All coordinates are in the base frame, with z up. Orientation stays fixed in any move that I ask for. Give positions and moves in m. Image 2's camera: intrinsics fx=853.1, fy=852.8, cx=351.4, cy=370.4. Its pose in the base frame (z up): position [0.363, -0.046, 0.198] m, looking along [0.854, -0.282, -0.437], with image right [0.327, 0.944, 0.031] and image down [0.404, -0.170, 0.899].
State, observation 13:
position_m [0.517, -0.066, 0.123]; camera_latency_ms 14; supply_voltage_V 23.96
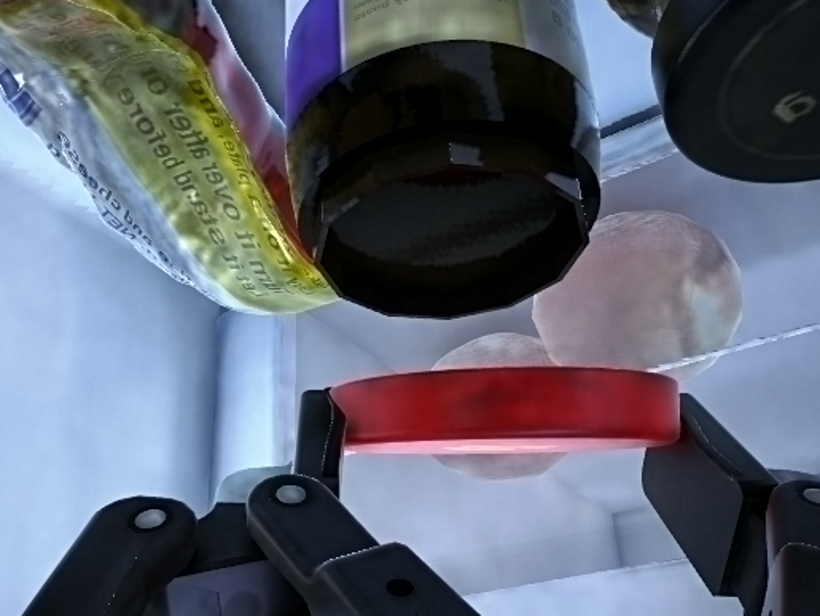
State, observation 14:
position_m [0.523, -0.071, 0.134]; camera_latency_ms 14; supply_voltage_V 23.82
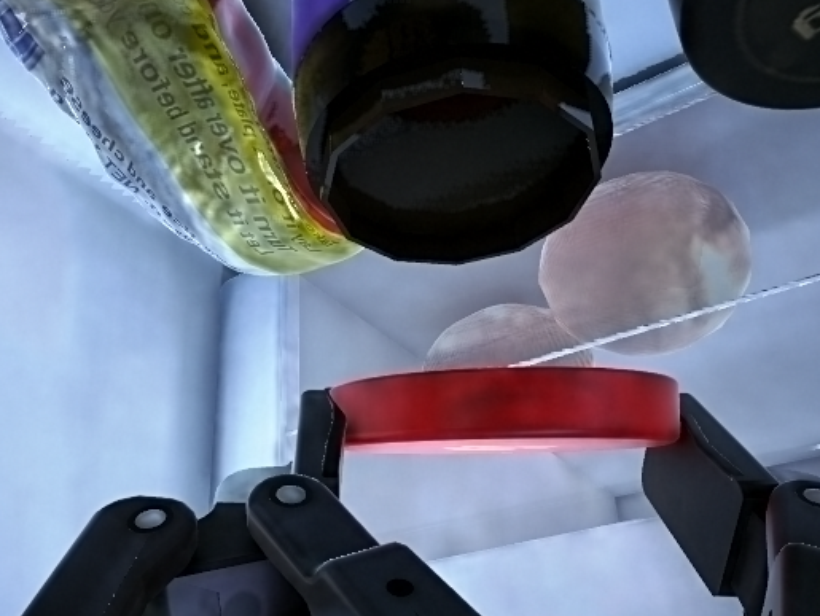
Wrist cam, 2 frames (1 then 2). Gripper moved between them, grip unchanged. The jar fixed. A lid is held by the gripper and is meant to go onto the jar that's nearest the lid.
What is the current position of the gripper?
[0.523, -0.071, 0.134]

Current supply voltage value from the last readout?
23.82 V
